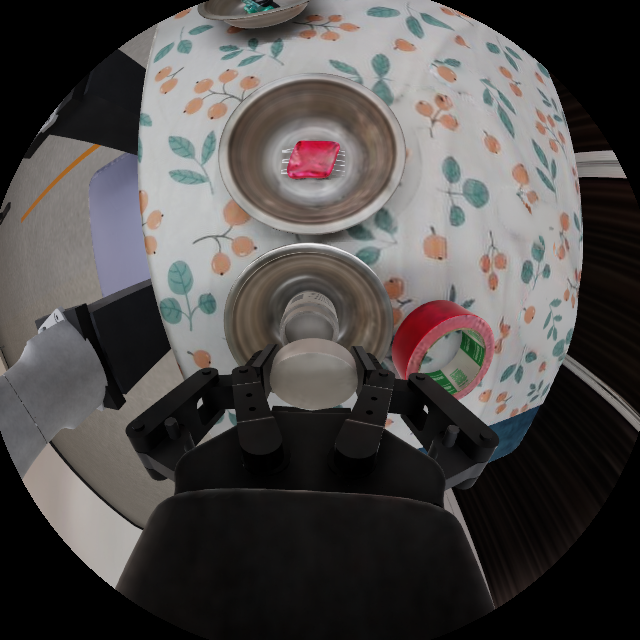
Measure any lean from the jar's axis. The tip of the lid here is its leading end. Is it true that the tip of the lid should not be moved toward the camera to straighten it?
Yes

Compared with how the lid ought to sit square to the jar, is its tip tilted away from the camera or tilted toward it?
Toward it

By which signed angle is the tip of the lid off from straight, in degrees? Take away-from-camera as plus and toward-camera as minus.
-13°

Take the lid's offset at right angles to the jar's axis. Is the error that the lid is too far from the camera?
Yes

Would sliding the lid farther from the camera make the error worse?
Yes

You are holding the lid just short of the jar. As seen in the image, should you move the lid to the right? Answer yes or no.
No

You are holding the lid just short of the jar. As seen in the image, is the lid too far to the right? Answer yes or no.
Yes

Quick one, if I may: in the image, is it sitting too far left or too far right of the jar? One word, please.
right
